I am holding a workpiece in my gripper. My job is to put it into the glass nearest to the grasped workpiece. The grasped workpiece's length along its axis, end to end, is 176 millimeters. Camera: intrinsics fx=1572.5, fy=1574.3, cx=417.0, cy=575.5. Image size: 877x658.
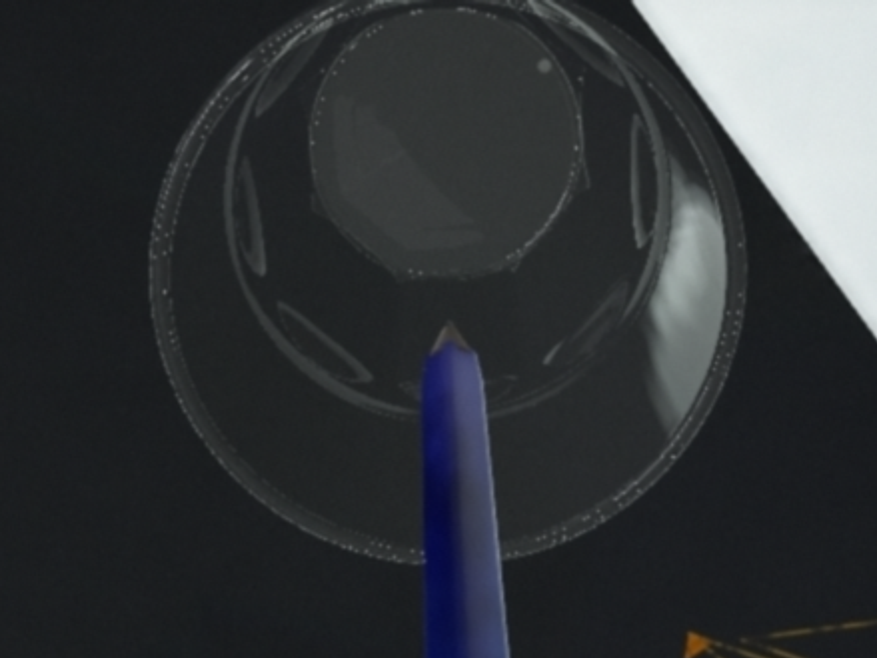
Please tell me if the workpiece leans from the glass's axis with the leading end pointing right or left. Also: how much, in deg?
1 deg left
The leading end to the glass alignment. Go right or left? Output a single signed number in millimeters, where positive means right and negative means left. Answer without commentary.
-0.2
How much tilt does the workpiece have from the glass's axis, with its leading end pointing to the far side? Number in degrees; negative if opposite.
-5
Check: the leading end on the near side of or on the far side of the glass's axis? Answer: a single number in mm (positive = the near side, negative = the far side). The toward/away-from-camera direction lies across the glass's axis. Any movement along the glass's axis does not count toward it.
-2.9
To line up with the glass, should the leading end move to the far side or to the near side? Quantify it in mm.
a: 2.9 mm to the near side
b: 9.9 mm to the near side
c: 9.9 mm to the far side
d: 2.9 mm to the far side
a
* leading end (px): (449, 321)
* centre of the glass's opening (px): (447, 296)
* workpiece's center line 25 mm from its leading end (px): (453, 401)
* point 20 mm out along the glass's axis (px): (447, 340)
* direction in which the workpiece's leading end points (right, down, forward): [0.00, -0.51, 0.86]
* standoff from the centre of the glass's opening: 1.8 mm
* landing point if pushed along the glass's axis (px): (449, 317)
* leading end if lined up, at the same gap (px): (447, 300)
